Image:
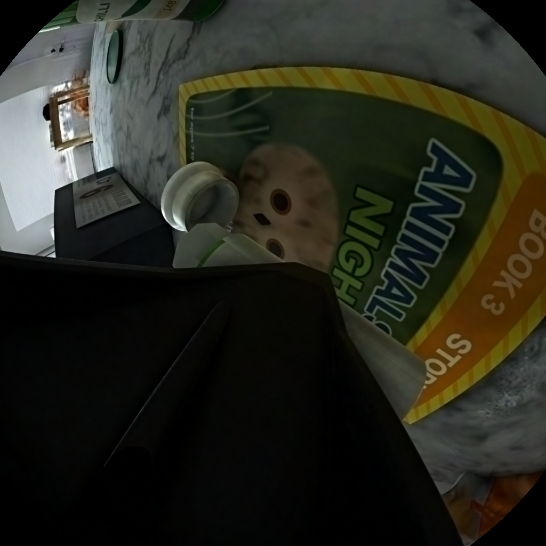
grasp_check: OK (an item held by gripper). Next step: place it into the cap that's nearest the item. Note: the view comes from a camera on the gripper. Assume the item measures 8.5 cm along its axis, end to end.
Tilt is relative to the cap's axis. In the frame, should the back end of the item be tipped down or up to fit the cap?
down
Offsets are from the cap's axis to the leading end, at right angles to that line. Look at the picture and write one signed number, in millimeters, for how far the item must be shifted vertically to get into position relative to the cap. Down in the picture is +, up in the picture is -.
-16 mm
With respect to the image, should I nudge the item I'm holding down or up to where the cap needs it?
up
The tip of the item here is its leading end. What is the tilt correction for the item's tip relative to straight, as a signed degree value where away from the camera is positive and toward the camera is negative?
+1.8°
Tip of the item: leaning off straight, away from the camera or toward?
Toward
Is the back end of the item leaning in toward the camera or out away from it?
away
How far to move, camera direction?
6 mm away from the camera.
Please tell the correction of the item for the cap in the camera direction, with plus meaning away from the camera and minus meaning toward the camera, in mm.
+6 mm
